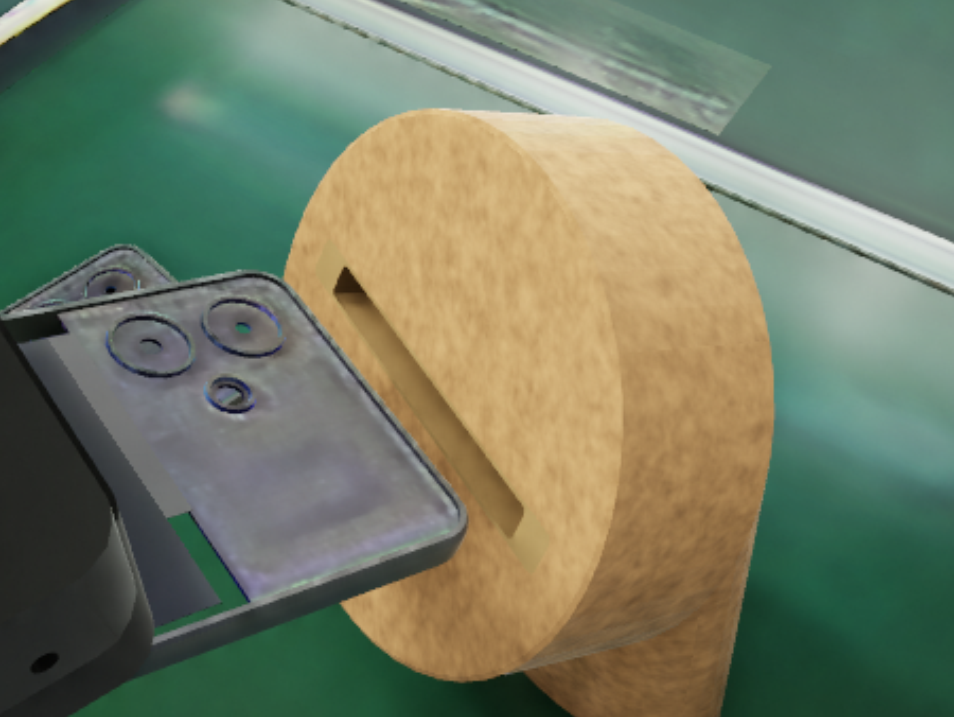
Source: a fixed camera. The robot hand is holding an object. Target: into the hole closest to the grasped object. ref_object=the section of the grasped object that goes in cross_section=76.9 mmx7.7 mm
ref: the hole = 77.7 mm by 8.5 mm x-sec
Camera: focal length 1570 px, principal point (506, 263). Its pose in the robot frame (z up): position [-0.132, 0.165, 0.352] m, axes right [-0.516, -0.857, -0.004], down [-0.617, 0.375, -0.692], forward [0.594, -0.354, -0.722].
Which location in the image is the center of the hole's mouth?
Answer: (421, 393)
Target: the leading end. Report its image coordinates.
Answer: (370, 398)
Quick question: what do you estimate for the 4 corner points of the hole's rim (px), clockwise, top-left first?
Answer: (344, 263), (526, 510), (509, 541), (331, 293)
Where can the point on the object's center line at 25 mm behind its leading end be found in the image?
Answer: (264, 429)
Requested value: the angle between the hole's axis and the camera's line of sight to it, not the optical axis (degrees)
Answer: 53
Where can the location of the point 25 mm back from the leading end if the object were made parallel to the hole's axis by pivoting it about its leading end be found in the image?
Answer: (260, 408)
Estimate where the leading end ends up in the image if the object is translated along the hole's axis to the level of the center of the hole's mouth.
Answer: (448, 391)
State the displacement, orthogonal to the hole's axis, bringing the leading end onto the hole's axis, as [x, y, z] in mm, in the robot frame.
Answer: [6.6, 2.9, -5.7]
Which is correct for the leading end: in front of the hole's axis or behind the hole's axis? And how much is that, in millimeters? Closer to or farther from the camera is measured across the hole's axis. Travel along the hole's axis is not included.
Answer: 9 mm in front
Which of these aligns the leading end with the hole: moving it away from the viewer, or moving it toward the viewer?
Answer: Away
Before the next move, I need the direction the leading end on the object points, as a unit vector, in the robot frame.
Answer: [0.11, -0.93, -0.36]
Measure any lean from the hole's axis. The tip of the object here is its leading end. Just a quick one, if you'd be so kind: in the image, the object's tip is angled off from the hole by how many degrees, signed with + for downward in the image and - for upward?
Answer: -9°
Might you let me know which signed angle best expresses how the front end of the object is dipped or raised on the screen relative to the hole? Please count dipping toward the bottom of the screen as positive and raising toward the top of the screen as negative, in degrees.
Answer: -9°
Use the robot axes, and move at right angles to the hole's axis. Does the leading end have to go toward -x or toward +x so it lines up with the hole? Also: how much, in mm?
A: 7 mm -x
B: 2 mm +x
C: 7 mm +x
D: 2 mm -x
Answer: C
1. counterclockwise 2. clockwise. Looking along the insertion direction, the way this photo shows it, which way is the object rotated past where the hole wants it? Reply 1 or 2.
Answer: 2
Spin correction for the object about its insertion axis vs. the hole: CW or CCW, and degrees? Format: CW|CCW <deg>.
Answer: CCW 3
